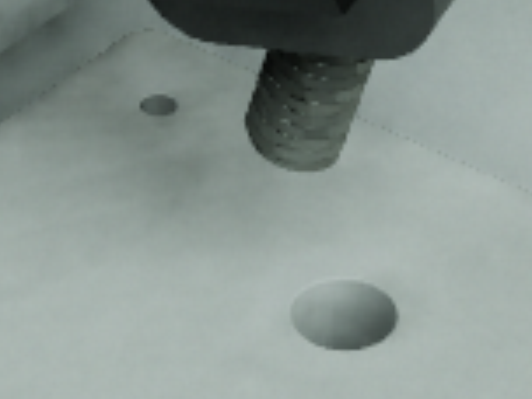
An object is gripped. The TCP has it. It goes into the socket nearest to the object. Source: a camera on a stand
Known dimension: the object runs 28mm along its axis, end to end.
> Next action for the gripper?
Swing the object's top 13 deg left and 6 deg away from the camera, pivoting on its leading end. Shift the object 4.6 mm right and 1.4 mm towards the camera. Then slide it straight in.
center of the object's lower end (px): (292, 136)
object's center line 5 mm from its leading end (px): (308, 90)
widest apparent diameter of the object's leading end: 102 px
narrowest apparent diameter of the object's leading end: 68 px
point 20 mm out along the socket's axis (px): (353, 115)
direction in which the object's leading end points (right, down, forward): [-0.29, 0.69, 0.66]
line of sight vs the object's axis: 48 deg
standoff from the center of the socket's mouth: 16.7 mm
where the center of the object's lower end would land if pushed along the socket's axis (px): (287, 299)
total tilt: 14 deg
